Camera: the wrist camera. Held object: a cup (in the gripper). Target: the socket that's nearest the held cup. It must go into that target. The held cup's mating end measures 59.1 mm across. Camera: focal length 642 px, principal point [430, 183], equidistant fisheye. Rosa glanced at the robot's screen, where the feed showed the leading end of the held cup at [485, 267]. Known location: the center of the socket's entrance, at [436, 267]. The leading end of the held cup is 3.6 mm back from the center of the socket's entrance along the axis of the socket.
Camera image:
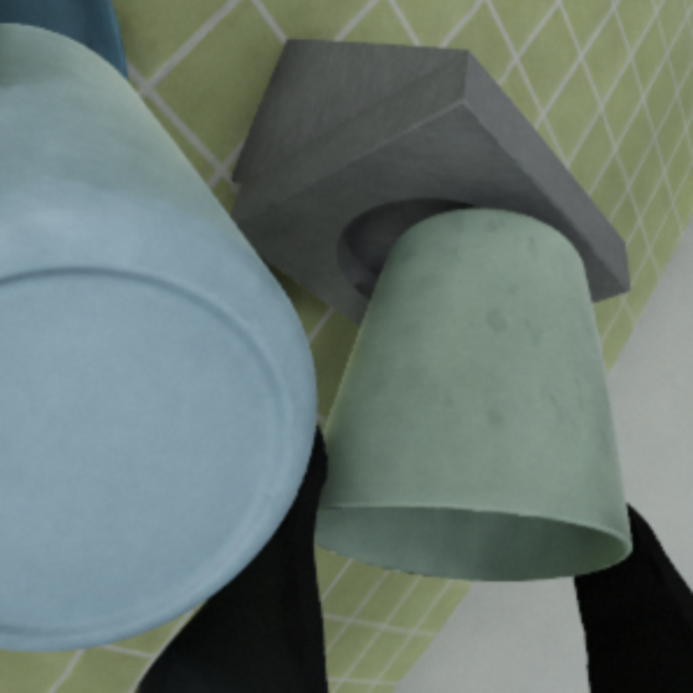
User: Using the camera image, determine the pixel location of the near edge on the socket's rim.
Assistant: [439, 198]
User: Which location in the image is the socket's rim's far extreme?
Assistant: [434, 320]
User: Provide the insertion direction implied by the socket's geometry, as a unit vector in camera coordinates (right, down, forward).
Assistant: [0.10, -0.72, 0.69]
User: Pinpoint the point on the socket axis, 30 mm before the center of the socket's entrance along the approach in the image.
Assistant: [426, 353]
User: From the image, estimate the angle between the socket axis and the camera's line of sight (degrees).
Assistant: 54°
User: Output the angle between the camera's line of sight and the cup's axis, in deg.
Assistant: 52°
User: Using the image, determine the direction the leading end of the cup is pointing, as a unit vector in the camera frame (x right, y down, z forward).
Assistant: [0.11, -0.71, 0.70]
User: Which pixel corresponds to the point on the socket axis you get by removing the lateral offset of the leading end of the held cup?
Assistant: [435, 276]
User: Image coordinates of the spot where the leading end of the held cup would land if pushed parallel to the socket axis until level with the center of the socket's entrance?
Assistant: [485, 257]
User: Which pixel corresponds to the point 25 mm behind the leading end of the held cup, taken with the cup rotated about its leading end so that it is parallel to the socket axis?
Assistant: [480, 342]
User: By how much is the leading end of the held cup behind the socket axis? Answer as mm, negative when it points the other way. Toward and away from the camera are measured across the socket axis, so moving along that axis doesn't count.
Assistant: -6.7
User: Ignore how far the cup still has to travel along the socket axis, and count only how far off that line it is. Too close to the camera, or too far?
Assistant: Too close.
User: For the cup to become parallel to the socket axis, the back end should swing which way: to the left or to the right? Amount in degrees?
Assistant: 0°
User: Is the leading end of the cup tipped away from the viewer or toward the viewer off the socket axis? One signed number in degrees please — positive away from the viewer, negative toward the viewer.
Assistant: 1
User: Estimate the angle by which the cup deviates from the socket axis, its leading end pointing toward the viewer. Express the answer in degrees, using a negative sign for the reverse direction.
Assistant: -1
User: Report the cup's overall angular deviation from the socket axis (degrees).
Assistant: 1°
